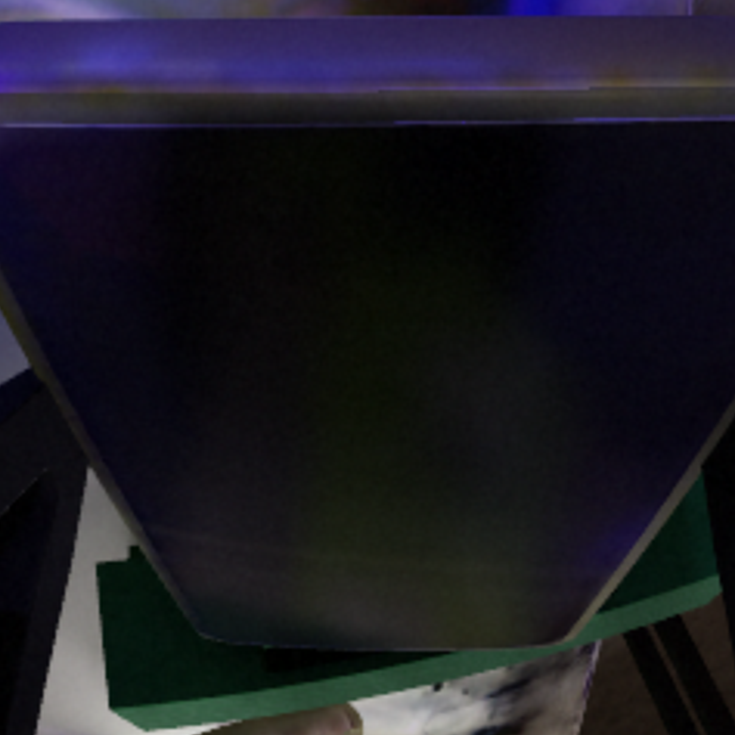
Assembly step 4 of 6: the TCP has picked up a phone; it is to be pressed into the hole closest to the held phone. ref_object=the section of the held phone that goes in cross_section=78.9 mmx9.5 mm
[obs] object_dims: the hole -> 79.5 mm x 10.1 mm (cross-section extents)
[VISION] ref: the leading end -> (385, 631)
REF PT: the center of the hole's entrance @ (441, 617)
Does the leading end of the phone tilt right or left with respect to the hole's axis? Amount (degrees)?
1 degree left
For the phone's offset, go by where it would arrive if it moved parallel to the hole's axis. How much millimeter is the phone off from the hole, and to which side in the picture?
12.0 mm to the left
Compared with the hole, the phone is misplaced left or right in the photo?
Left
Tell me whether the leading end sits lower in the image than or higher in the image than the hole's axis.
Lower
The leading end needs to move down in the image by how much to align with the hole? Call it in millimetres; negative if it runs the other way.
-2.8
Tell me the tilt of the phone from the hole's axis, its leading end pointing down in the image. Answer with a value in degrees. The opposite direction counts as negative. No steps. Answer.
+1
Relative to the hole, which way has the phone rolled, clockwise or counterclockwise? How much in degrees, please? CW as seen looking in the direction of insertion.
14 degrees clockwise
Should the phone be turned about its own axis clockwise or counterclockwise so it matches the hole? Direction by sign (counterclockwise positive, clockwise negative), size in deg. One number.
+14
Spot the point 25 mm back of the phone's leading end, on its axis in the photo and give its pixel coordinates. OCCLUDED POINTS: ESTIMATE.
(388, 601)
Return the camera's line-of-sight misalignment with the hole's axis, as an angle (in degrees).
15
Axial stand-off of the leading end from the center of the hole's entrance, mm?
Unclear from nearly end-on: probably 0 to 4 mm. A side view would help.
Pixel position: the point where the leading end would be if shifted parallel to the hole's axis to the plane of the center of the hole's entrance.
(385, 631)
